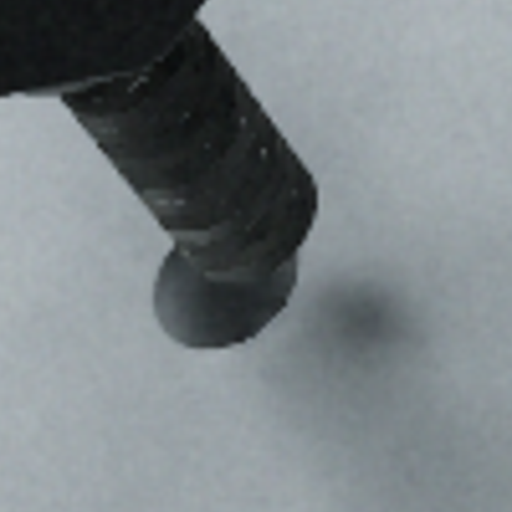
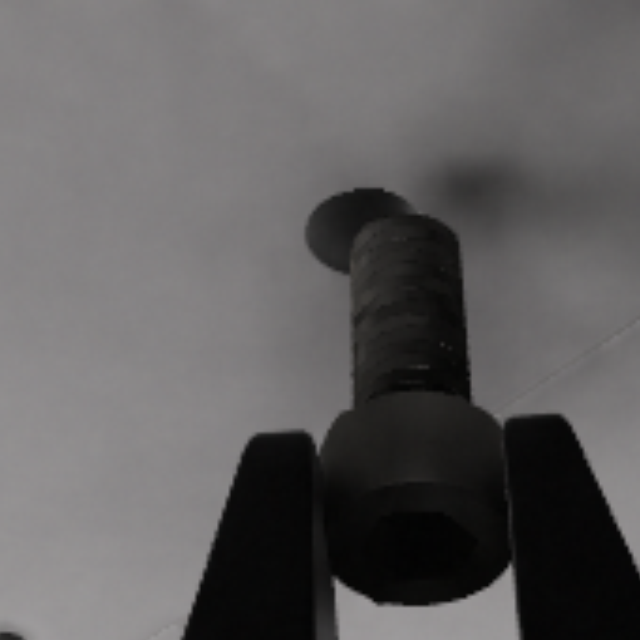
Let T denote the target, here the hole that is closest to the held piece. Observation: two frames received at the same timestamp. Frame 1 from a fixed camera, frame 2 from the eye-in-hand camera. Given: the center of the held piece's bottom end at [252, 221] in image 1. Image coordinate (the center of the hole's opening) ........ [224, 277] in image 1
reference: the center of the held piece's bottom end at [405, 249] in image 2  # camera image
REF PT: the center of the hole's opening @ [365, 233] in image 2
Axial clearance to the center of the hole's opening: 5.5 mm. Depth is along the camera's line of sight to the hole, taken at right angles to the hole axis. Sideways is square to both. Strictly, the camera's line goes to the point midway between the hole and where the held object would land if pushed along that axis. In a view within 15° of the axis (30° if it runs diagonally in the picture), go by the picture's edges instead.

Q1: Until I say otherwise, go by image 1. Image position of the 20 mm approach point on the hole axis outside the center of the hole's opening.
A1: [57, 73]
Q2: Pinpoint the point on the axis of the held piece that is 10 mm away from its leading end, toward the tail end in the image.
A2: [172, 115]
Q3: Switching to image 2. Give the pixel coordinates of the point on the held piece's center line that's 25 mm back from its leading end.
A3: [417, 507]
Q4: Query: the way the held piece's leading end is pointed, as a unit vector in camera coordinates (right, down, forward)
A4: [0.02, -0.70, 0.72]
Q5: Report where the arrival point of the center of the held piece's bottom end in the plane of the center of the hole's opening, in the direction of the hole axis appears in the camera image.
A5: [402, 199]
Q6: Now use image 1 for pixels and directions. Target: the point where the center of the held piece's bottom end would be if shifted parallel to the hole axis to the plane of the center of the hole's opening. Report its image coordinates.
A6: [295, 275]
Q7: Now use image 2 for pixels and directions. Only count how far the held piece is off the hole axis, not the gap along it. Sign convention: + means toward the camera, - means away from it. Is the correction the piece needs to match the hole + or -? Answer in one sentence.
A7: The correction is -.
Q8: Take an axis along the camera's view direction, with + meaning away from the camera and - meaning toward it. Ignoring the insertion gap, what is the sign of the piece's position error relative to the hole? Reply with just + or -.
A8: -
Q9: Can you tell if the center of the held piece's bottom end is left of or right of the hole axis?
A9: Right
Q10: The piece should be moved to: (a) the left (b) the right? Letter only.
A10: a
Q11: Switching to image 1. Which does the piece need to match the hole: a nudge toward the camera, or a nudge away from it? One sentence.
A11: It needs a nudge away from the camera.
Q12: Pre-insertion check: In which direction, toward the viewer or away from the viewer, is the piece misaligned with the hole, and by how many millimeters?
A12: Toward the viewer, 3.2 mm
